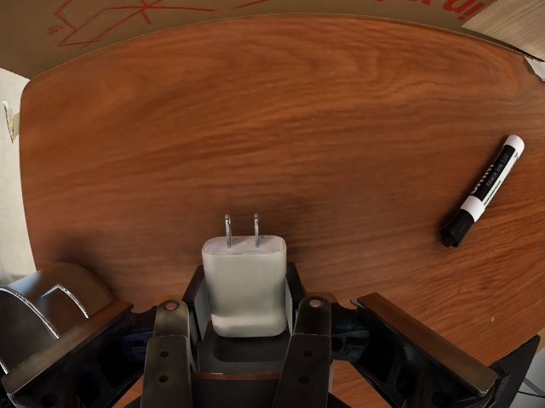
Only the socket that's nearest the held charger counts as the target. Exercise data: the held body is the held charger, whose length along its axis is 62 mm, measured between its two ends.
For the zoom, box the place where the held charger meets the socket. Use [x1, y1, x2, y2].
[130, 160, 370, 400]
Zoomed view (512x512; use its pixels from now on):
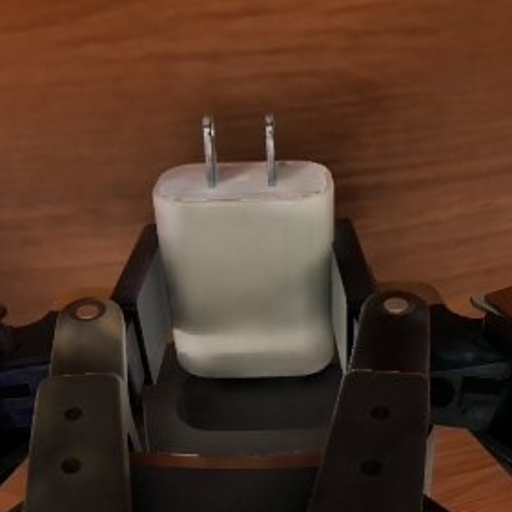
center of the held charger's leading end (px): [255, 348]
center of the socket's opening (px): [268, 394]
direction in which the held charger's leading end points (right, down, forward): [0.02, 0.97, 0.24]
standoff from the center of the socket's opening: 3.6 mm
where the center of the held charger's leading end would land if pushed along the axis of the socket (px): [256, 359]
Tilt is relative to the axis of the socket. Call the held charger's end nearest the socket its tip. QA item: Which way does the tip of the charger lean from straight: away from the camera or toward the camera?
The tip leans 8° away from the camera.
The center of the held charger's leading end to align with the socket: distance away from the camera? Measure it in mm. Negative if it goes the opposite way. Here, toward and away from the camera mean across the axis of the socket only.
-16.2
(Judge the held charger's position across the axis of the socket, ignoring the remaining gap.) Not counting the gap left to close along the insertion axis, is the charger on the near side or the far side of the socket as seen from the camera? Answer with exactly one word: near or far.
far
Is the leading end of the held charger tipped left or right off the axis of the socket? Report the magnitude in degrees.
0°
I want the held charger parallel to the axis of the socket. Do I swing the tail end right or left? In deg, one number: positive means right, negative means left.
0
